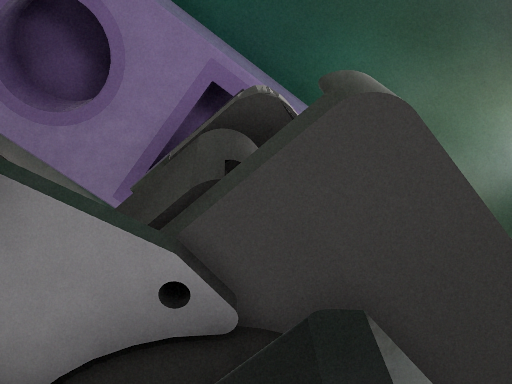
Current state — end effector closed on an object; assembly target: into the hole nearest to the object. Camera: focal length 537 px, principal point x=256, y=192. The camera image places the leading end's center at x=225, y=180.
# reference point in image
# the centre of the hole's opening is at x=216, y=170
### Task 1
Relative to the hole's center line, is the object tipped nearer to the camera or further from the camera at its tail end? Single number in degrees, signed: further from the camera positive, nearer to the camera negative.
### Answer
1
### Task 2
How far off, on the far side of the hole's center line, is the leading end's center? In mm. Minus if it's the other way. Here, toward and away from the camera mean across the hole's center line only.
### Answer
-3
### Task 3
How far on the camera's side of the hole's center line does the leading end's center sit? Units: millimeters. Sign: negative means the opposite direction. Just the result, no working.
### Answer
3
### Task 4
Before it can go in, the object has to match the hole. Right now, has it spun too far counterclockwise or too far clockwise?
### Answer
clockwise
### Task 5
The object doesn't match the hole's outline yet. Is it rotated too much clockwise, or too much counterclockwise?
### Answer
It's rotated too much clockwise.
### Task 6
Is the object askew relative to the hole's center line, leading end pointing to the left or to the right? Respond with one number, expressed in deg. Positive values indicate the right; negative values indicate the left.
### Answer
-1
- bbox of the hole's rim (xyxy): [132, 80, 303, 250]
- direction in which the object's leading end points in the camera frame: [-0.04, -0.37, 0.93]
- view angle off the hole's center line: 18°
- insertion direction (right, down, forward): [-0.02, -0.34, 0.94]
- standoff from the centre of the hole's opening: 21 mm
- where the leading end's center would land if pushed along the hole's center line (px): x=227, y=163
